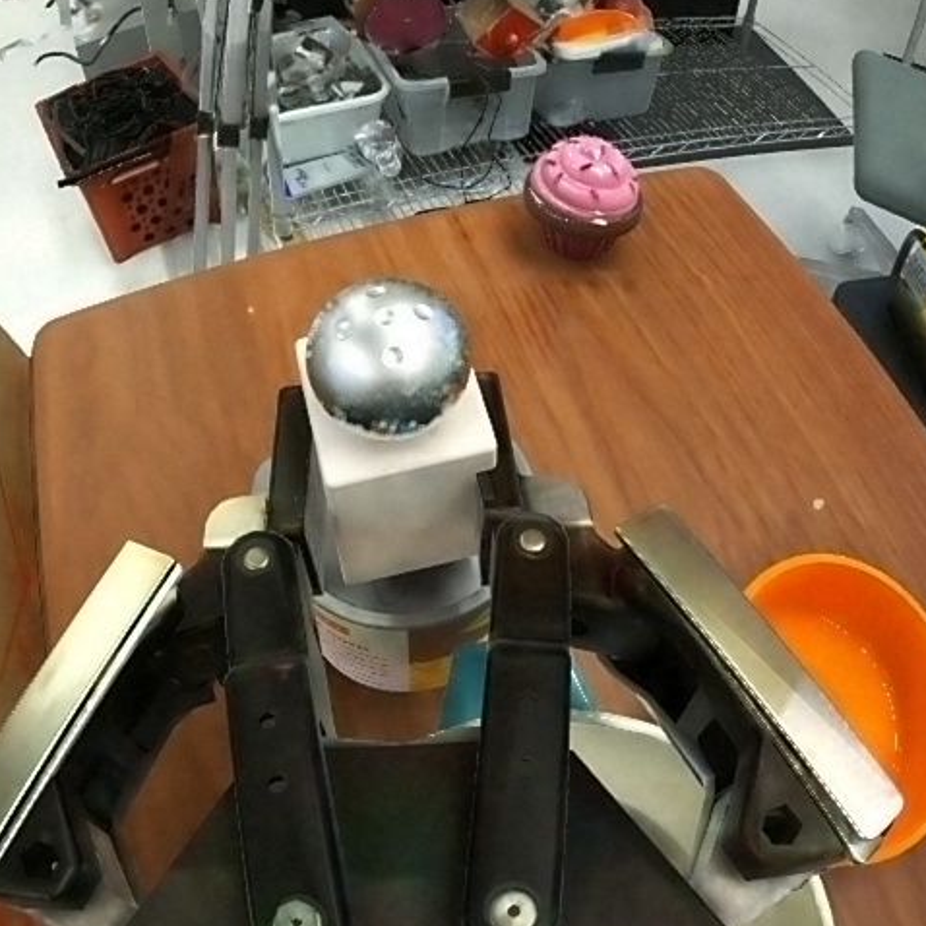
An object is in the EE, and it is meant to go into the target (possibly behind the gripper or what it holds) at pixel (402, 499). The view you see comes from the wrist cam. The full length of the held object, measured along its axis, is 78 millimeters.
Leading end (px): (402, 500)
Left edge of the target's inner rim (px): (281, 508)
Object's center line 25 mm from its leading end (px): (398, 460)
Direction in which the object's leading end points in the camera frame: [0.06, 0.31, 0.95]
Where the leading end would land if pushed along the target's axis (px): (403, 509)
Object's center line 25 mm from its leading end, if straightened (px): (398, 439)

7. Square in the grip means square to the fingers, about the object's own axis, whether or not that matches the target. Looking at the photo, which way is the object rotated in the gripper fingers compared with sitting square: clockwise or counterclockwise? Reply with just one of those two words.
counterclockwise

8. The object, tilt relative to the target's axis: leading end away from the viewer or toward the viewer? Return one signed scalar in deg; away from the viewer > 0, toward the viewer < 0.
11

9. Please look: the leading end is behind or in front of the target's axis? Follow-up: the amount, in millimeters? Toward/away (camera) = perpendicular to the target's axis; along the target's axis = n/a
2.7 mm in front

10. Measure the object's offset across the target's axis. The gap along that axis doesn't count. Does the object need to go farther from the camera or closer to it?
Farther from the camera, by 2.7 mm.
